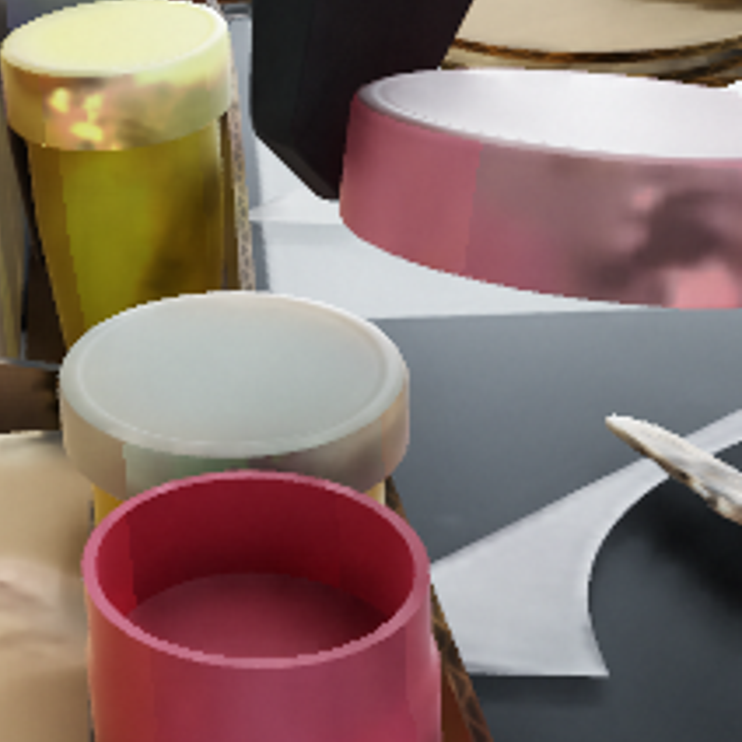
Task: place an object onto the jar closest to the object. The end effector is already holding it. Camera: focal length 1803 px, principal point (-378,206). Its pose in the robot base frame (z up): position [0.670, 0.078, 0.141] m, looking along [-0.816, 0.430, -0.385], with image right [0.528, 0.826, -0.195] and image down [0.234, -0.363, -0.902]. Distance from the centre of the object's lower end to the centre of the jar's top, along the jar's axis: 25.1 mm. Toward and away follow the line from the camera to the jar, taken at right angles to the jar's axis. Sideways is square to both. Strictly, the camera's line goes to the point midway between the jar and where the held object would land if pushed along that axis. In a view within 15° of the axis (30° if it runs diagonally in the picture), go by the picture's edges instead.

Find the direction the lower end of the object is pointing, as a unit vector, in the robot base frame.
[0.01, -0.25, -0.97]
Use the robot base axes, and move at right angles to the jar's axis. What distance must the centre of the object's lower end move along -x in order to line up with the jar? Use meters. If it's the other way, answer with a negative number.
0.0158
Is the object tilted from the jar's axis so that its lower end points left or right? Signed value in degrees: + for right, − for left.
-8
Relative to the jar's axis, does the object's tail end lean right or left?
Right
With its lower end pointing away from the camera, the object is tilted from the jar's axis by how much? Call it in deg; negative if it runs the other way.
-12
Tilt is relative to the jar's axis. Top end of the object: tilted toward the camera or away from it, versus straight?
Away
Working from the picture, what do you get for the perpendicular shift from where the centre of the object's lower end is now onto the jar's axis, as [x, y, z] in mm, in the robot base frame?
[-15.8, -16.0, 0.0]
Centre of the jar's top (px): (250,561)
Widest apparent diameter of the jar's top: 347 px
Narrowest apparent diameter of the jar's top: 196 px
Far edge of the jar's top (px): (258,470)
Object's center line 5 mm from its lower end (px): (589,167)
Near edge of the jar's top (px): (240,668)
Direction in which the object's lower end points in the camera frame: [-0.01, 0.97, 0.26]
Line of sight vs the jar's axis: 54°
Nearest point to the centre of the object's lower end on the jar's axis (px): (228,268)
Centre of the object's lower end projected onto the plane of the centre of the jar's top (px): (575,548)
